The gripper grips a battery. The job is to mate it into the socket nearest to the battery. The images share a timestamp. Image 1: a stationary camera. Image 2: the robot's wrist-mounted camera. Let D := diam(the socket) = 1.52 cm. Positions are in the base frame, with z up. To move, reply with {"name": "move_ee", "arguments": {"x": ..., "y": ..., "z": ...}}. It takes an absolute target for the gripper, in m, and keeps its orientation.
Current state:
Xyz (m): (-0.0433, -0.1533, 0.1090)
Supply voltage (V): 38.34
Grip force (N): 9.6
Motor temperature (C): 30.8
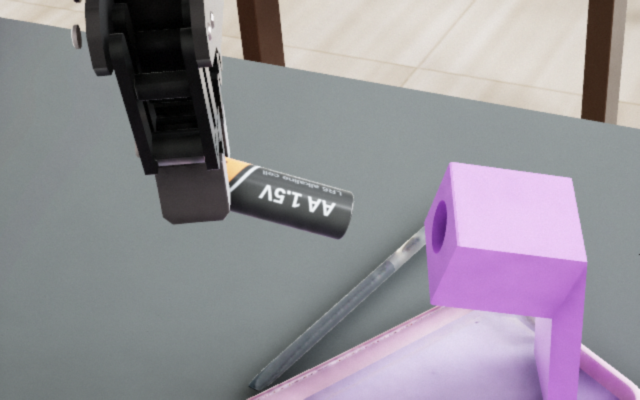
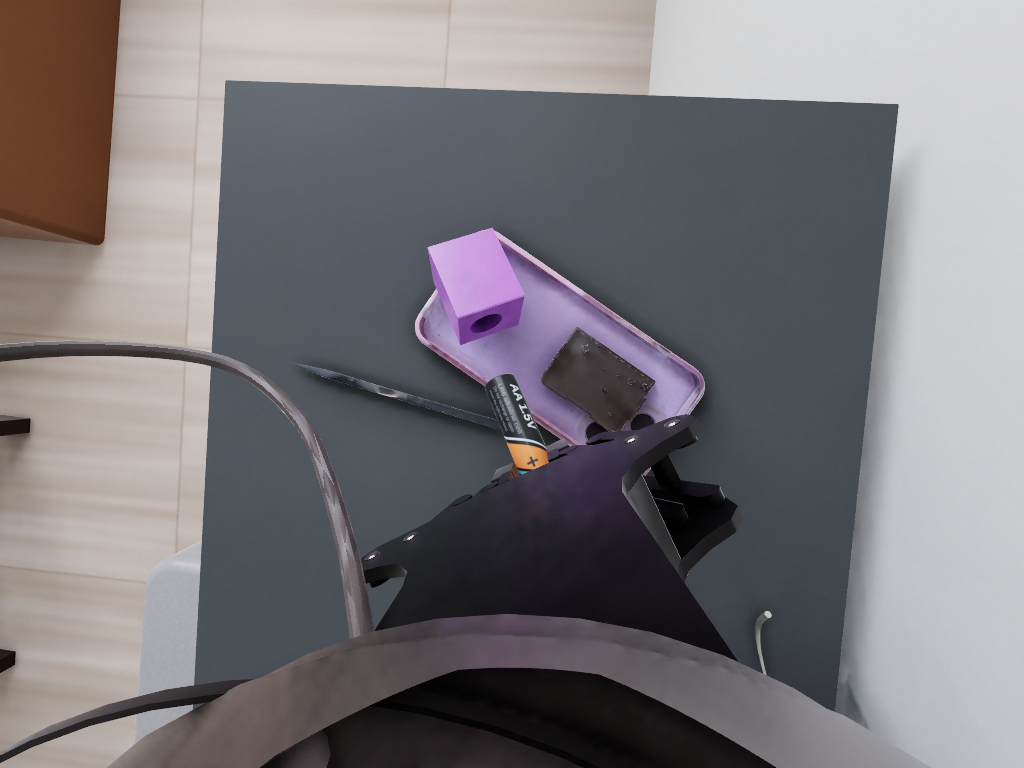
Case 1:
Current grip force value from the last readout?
9.6 N
